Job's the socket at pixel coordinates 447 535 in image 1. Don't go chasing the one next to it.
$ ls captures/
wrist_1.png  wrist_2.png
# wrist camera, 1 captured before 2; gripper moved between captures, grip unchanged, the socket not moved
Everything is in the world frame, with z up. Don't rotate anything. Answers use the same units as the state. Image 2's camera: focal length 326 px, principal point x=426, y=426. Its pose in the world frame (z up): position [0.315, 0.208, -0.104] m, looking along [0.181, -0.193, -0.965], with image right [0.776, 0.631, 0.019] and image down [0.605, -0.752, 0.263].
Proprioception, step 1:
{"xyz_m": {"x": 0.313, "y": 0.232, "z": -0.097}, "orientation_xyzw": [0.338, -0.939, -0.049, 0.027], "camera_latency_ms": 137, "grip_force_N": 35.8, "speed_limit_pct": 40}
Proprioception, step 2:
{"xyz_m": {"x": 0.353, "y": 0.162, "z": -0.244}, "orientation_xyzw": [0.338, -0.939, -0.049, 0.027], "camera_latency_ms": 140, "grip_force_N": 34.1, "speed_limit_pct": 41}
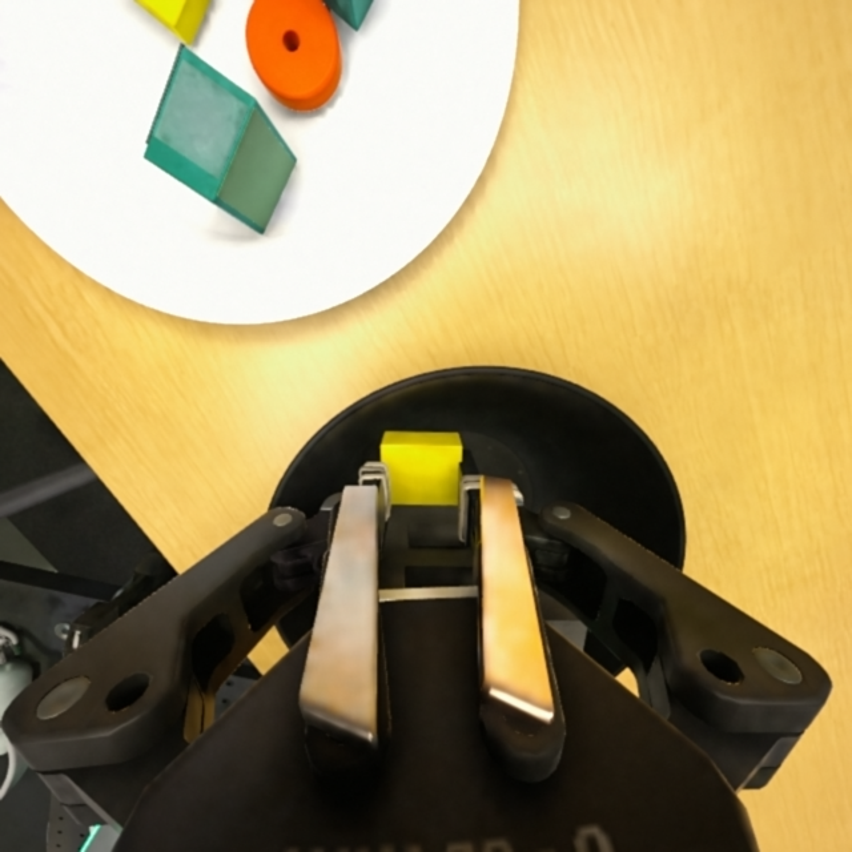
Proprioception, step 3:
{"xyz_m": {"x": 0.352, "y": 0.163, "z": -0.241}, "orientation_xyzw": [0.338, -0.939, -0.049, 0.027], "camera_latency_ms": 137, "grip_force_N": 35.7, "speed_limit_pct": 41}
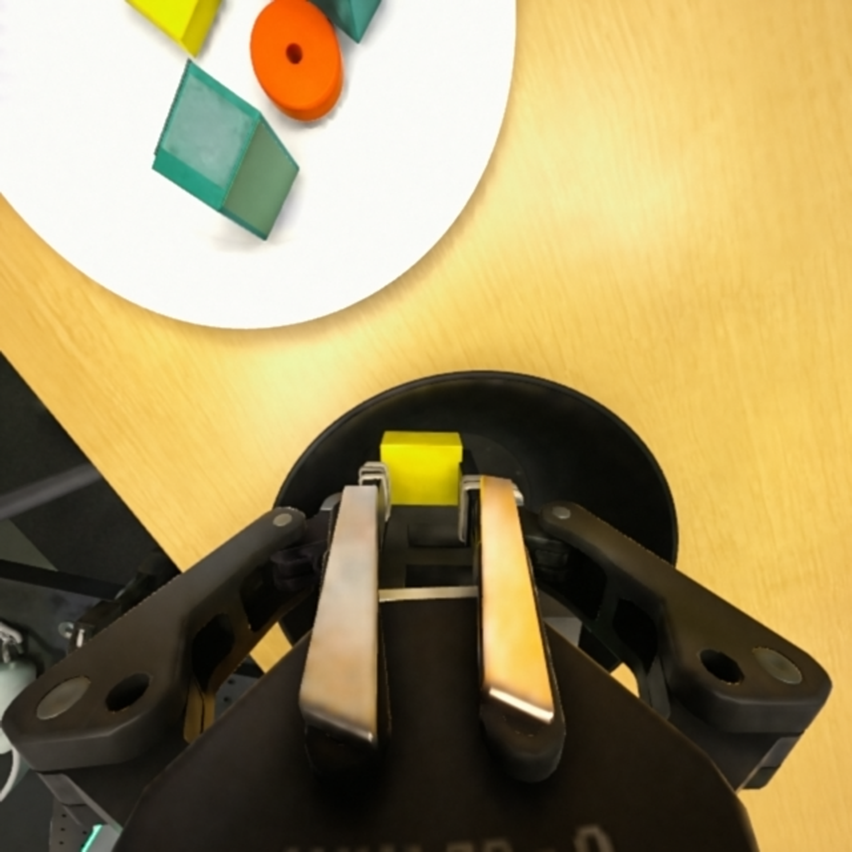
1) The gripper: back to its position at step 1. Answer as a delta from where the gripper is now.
{"x": -0.039, "y": 0.069, "z": 0.144}
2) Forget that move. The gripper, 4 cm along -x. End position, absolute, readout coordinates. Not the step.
{"x": 0.312, "y": 0.163, "z": -0.241}
